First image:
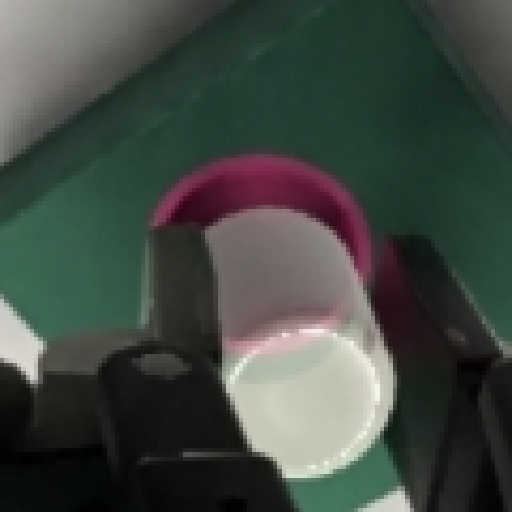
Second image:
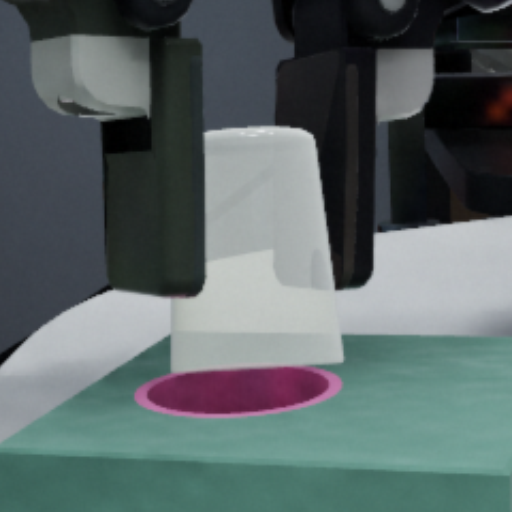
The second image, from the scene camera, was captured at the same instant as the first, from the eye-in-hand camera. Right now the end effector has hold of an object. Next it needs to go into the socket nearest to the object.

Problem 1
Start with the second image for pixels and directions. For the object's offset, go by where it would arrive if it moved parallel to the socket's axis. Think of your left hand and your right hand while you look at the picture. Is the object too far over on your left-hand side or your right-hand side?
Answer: It's too far over on the right-hand side.
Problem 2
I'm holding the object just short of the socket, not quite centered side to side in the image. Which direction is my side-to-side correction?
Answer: Leftward.
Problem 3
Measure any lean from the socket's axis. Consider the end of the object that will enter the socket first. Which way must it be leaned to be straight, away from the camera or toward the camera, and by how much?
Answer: Away from the camera, 13°
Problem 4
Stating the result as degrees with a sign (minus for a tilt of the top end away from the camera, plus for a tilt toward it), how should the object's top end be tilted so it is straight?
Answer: +13°
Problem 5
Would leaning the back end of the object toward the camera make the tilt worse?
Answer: No
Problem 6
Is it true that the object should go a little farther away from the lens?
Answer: Yes
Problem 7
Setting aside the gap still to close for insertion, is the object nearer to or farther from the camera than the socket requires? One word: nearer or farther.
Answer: nearer
